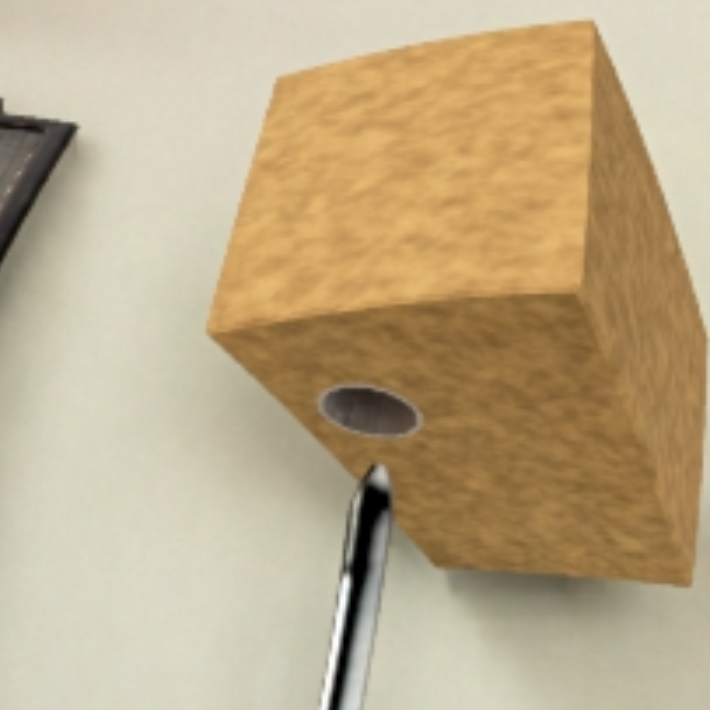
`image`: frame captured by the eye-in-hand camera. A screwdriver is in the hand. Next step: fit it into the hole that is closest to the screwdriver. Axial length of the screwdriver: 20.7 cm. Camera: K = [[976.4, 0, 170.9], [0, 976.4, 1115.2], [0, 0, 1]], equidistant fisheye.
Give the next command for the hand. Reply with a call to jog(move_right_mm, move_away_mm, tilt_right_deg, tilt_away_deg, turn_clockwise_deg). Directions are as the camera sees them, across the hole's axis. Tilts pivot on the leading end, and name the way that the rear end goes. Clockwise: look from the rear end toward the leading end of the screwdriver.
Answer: jog(-2.1, 0.3, -1, -8, 0)

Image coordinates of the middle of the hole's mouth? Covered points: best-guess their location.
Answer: (370, 412)

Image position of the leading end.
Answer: (379, 465)

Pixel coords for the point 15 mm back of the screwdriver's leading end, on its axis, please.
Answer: (357, 587)

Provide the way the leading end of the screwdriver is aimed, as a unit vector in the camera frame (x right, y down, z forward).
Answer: [0.17, -0.93, -0.33]

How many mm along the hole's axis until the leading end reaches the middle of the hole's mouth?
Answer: 7.2 mm

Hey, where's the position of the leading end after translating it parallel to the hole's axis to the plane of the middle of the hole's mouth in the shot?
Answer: (388, 414)
